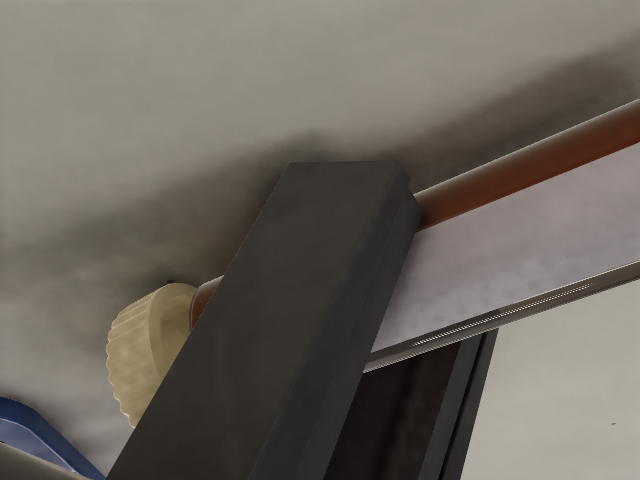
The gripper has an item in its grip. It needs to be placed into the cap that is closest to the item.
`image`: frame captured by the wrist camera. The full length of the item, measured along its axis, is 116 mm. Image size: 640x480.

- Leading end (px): (230, 345)
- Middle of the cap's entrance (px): (205, 358)
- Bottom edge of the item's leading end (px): (254, 409)
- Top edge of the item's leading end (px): (206, 282)
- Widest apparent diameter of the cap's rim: 136 px
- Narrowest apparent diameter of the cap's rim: 72 px
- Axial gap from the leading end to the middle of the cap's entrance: 6.8 mm
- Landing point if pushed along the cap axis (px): (204, 357)
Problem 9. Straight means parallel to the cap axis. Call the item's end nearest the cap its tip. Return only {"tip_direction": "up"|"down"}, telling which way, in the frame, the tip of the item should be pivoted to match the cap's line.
{"tip_direction": "down"}
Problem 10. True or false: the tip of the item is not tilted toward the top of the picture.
False
